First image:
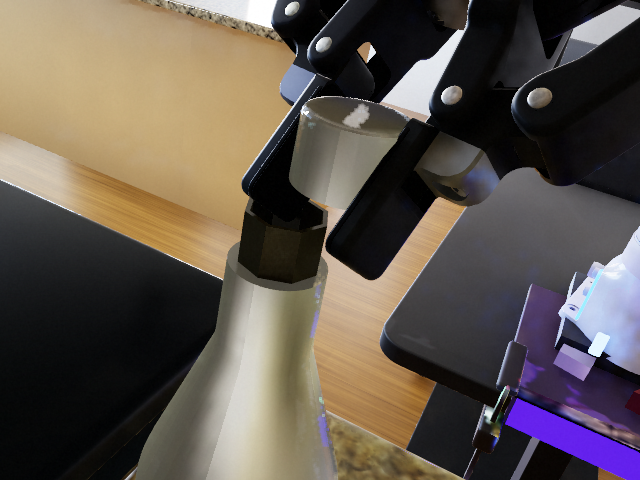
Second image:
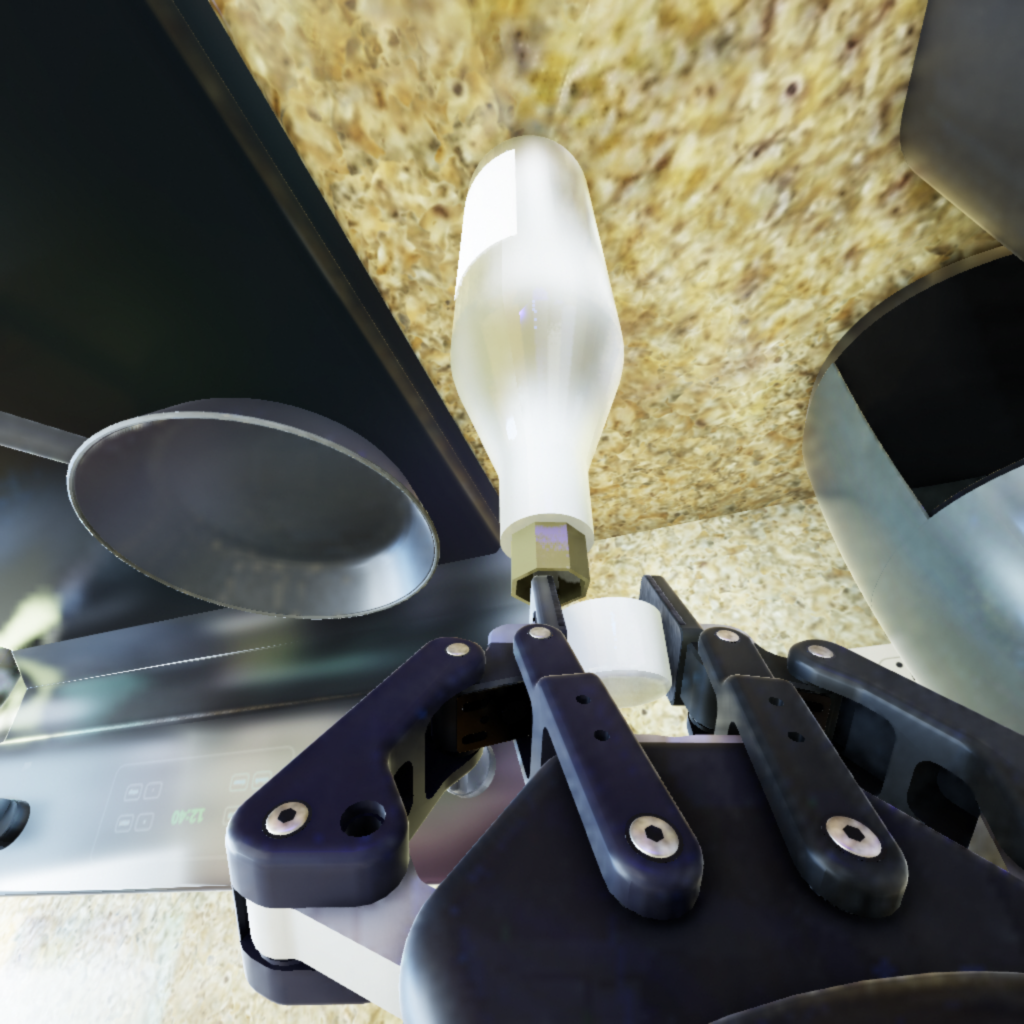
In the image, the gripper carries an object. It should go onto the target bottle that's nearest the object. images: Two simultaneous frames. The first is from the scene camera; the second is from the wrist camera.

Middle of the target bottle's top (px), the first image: [287, 210]
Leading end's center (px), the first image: [345, 185]
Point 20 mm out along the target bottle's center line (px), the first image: [299, 145]
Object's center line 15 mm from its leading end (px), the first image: [357, 132]
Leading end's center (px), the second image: [605, 622]
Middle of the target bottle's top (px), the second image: [549, 588]
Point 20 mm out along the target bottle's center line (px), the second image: [553, 650]
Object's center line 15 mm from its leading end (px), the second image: [612, 674]
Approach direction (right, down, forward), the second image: [-0.01, -0.79, 0.62]
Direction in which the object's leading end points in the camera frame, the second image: [-0.01, -0.80, 0.61]
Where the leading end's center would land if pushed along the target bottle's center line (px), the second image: [600, 580]
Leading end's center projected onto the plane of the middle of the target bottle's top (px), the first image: [335, 230]
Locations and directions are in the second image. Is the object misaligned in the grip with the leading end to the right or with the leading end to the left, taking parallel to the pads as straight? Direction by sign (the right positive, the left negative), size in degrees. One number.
0
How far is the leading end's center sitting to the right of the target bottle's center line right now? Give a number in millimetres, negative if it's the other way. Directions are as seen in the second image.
15
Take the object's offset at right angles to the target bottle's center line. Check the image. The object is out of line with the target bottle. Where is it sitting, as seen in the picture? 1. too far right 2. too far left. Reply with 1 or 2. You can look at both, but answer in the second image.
1
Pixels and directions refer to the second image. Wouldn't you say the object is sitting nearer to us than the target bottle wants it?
Yes
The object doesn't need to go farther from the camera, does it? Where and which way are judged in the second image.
Yes, it does.
